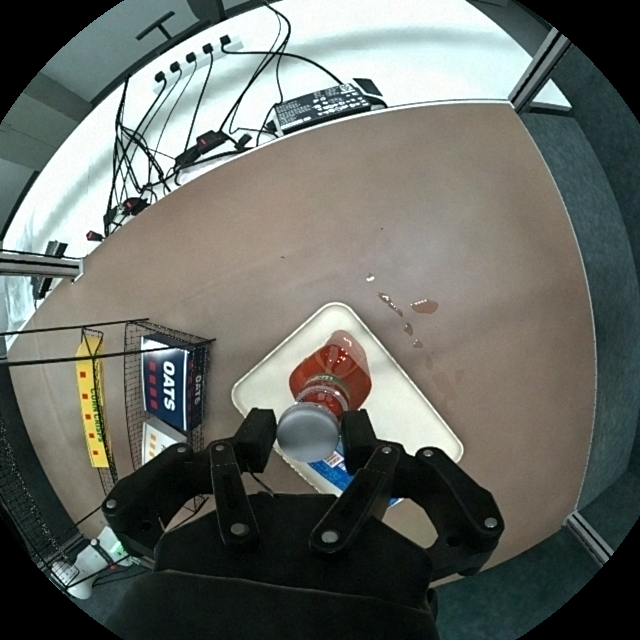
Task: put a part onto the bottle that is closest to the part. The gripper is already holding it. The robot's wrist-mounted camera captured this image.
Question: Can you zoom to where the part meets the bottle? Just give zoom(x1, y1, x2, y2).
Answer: zoom(260, 380, 370, 490)
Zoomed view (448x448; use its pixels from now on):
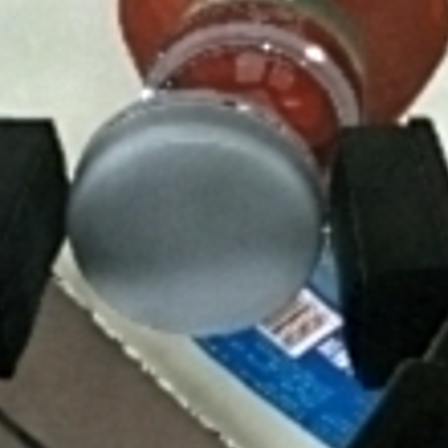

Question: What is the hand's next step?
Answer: Swing the part's rear end 7 deg left, pivoting on its leading end. Move the part 3.4 mm right and 2.3 mm toward the camera. Then slide it straight on.

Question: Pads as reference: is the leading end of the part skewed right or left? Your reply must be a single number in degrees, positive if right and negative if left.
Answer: 0

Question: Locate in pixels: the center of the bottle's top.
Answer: (236,158)

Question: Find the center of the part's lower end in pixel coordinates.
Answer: (197,202)

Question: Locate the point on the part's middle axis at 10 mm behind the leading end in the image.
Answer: (193,234)

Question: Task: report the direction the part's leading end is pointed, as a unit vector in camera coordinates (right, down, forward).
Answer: [0.02, -0.10, 1.00]

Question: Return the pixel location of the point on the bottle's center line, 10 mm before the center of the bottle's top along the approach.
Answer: (228,183)

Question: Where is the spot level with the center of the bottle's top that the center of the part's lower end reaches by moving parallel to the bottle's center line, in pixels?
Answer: (213,163)

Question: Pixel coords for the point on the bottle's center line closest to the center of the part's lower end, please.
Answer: (223,197)

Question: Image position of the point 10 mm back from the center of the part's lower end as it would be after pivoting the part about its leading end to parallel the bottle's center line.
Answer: (186,231)
